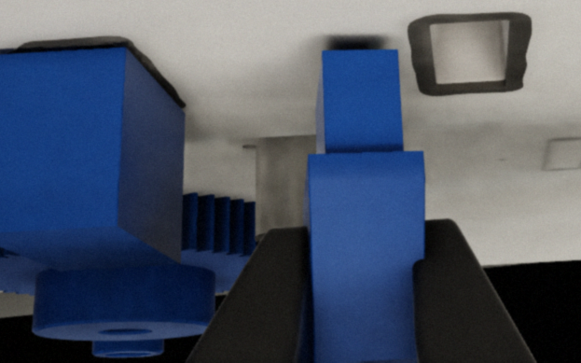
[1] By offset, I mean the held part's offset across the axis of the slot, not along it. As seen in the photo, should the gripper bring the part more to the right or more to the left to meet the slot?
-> It should bring it more to the right.
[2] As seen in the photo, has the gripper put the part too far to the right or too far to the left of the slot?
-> It has put it too far to the left.
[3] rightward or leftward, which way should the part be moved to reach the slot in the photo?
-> rightward
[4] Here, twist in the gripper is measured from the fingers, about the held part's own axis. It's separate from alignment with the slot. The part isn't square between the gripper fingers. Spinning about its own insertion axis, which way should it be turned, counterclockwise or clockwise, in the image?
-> counterclockwise
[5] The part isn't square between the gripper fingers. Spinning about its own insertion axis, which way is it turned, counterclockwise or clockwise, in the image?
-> clockwise
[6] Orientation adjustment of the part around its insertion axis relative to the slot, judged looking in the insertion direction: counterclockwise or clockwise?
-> counterclockwise
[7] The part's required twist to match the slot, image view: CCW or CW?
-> CCW
